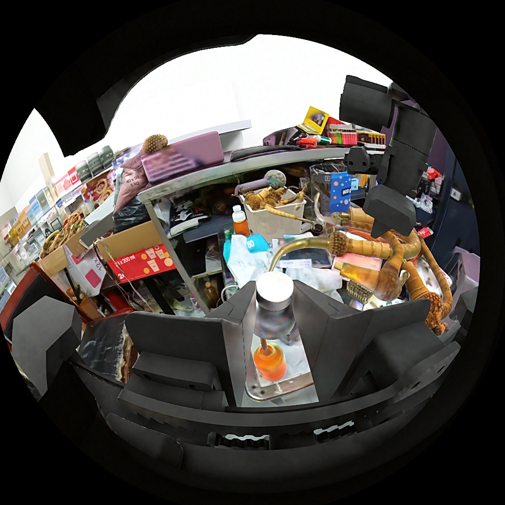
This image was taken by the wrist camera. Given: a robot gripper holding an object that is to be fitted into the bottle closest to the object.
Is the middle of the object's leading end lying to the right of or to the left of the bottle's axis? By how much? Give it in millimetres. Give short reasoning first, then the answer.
Lower end at (264, 348), bottle at (266, 350)
Gap along the axis ≈ 14.5 mm
Pushed straight in, it lands at (266, 352)
Its miss has a component of 1.2 px to the left
Scale that way ≈ 0.81 px/mm
Offset = 1.2 / 0.81 = 1.5 mm
So: Left, 1.5 mm
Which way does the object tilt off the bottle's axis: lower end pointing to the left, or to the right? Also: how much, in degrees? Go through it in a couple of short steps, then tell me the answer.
Lower end at (264, 348)
50 mm back along its center line: (266, 333)
If it were straight, that would be at (258, 329)
The difference has a component of 6.7 px to the right
At about 1.06 px/mm, that's 6.7 / 1.06 = 6.3 mm
Its back end leans asin(6.3 / 50) = 7° that way, so its lower end points to the left
So: Left, 7 degrees
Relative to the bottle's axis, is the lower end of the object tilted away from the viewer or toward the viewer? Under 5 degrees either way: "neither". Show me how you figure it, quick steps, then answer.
Lower end at (264, 348)
50 mm back along its center line: (266, 333)
If it were straight, that would be at (258, 329)
The difference has a component of 5.9 px toward the viewer
At about 0.91 px/mm, that's 5.9 / 0.91 = 6.5 mm
Its back end leans asin(6.5 / 50) = 7° that way, so its lower end points away from the viewer
So: Away
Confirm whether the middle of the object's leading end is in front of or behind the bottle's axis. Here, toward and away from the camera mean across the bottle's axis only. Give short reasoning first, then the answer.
Lower end at (264, 348), bottle at (266, 350)
Gap along the axis ≈ 14.5 mm
Pushed straight in, it lands at (266, 352)
Its miss has a component of 1.9 px toward the viewer
Scale that way ≈ 0.72 px/mm
Offset = 1.9 / 0.72 = 2.6 mm
So: In front
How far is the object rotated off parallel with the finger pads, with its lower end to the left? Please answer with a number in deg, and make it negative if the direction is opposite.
0
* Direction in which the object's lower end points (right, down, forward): [0.02, 0.73, 0.68]
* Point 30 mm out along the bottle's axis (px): (263, 341)
